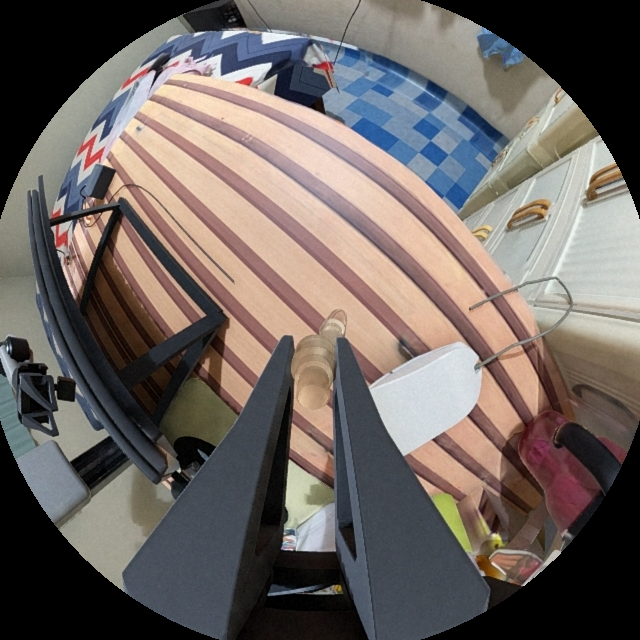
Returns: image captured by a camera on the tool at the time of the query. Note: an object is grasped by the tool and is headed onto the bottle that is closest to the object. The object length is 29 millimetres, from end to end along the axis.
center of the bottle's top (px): (330, 336)
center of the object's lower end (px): (315, 353)
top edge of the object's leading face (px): (315, 334)
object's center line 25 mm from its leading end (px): (313, 389)
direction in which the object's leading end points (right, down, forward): [0.00, -0.21, 0.98]
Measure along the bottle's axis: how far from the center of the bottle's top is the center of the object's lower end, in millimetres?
Unclear from nearly end-on: about 23 to 35 mm. A side view would help.
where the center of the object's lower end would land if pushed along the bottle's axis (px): (326, 334)
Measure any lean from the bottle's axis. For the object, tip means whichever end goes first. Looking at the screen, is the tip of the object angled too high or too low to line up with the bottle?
Too high
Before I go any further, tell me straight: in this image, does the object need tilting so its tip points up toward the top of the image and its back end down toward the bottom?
No
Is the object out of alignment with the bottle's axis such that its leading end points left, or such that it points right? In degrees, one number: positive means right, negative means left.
-8.0
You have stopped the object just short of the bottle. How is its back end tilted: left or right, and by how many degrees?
Right, 8.0°
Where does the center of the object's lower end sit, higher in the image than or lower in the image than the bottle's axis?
higher
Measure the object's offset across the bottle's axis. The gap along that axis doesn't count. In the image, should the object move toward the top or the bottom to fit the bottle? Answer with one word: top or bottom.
bottom
